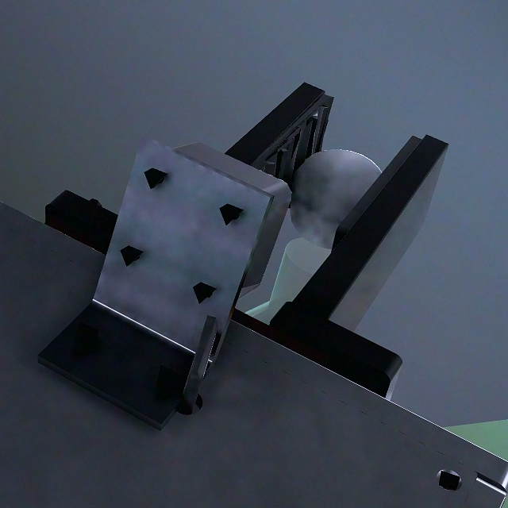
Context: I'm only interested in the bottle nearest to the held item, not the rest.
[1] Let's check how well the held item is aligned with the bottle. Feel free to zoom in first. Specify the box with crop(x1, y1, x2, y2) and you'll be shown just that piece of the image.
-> crop(260, 120, 430, 290)
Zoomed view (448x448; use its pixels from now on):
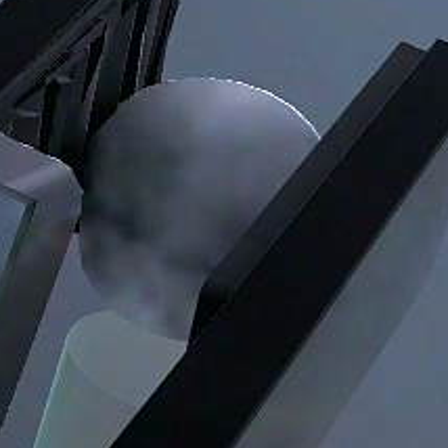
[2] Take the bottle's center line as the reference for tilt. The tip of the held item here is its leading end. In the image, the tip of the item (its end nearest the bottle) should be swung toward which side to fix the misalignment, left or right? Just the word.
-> left
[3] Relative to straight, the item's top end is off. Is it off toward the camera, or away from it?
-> toward
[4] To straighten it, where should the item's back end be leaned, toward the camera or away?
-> It should be leaned away from the camera.
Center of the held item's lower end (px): [197, 251]
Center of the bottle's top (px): [166, 364]
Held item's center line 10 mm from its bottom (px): [206, 190]
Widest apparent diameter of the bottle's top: 207 px
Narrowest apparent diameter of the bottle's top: 99 px
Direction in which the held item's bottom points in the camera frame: [-0.03, 0.58, 0.81]
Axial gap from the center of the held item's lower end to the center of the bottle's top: 13.7 mm
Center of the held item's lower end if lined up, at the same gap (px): [202, 254]
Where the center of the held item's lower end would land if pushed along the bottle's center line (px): [161, 361]
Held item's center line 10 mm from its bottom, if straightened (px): [224, 167]
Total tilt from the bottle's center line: 27 degrees
